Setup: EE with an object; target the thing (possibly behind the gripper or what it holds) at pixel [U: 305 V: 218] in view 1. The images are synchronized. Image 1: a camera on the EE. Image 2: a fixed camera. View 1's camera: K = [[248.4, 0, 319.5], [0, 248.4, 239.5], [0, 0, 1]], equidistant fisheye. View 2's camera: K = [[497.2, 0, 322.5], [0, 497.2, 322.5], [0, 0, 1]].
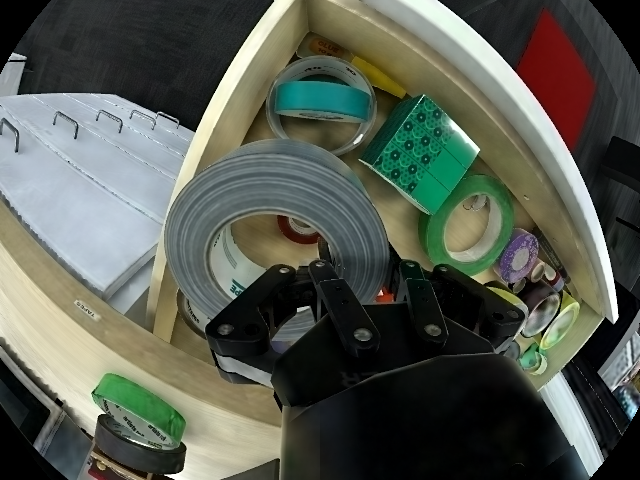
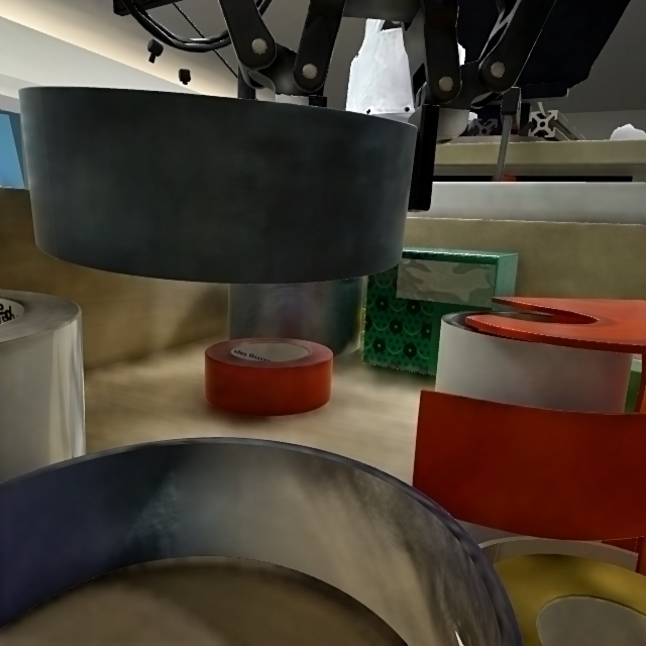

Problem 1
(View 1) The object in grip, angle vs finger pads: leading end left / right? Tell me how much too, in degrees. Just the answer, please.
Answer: 0.1 degrees left

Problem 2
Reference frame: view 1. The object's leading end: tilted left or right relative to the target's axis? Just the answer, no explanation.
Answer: Left

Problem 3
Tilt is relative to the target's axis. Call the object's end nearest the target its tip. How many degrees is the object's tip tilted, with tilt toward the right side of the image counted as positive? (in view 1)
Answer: -3.3°

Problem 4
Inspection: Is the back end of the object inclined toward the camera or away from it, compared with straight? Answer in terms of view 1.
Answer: The back end is inclined 6.9° away from the camera.

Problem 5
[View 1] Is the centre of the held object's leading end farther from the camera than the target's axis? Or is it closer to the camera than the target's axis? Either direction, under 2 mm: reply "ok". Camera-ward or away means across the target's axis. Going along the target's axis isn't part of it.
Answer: ok

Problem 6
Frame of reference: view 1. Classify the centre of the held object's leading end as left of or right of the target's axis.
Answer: Left

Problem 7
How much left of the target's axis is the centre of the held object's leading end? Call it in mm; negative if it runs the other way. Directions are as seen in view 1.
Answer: 17.9
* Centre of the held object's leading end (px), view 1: (280, 231)
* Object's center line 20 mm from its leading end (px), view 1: (277, 246)
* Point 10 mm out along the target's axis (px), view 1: (305, 222)
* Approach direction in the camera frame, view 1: [0.00, -0.41, 0.91]
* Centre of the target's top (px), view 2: (269, 350)
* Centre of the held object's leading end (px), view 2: (230, 240)
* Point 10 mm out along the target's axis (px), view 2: (270, 327)
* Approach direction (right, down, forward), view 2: [-0.04, 0.98, 0.20]
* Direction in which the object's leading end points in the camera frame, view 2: [-0.08, 0.94, 0.32]
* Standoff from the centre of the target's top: 44.8 mm
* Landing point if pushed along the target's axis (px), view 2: (230, 346)
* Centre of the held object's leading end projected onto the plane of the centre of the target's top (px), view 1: (287, 213)
